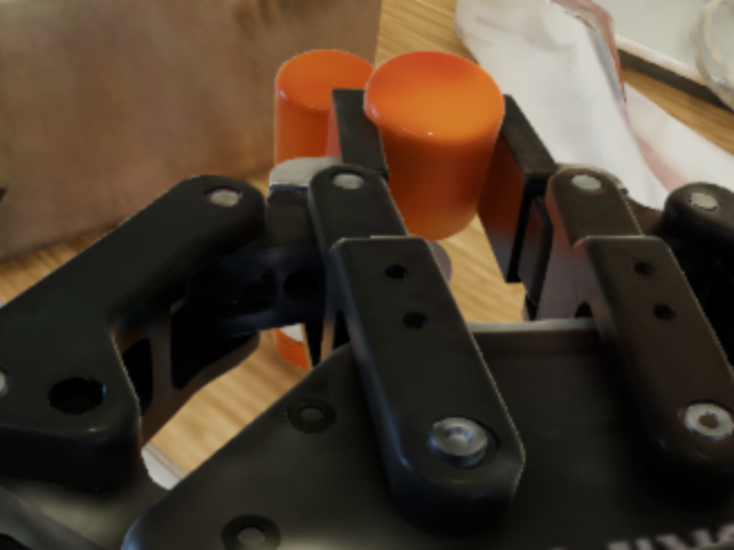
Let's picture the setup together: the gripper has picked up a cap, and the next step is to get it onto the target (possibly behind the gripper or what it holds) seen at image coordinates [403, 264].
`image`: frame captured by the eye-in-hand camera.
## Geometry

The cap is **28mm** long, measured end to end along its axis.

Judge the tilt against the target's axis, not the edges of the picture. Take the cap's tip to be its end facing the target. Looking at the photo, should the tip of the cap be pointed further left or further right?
It should be pointed further right.

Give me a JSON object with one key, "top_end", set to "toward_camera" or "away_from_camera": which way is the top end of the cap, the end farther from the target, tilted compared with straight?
{"top_end": "toward_camera"}

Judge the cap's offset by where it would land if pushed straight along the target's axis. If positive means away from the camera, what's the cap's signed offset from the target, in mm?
+4.7 mm

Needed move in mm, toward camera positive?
4.7 mm

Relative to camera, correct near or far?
Near
